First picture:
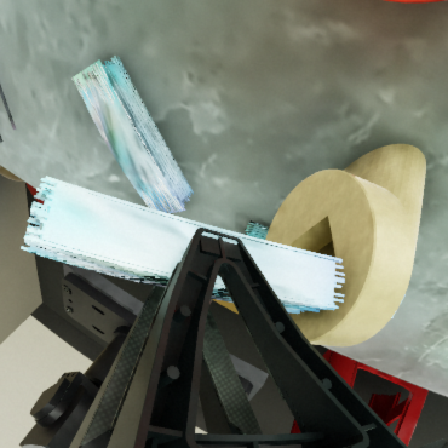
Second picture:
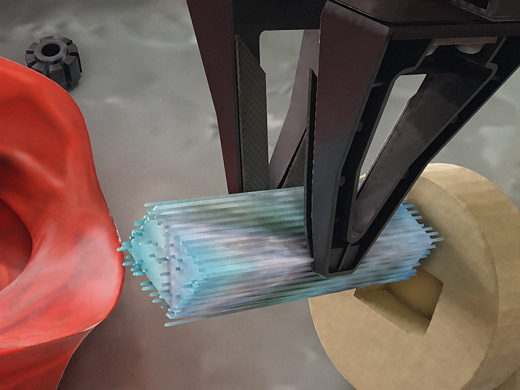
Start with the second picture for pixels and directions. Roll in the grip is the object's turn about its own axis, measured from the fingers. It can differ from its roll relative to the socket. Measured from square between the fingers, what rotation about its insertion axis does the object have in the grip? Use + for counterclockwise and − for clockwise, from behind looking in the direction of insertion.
-23°
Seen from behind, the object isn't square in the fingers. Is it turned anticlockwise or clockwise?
clockwise
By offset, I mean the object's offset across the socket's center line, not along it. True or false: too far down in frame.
False
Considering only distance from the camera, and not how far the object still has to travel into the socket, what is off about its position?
It is too close to the camera
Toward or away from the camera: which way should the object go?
Away from the camera
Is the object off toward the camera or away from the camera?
toward the camera
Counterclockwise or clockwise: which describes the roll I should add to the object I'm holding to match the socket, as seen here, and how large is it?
Counterclockwise, 18°.
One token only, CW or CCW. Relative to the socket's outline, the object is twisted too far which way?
CW
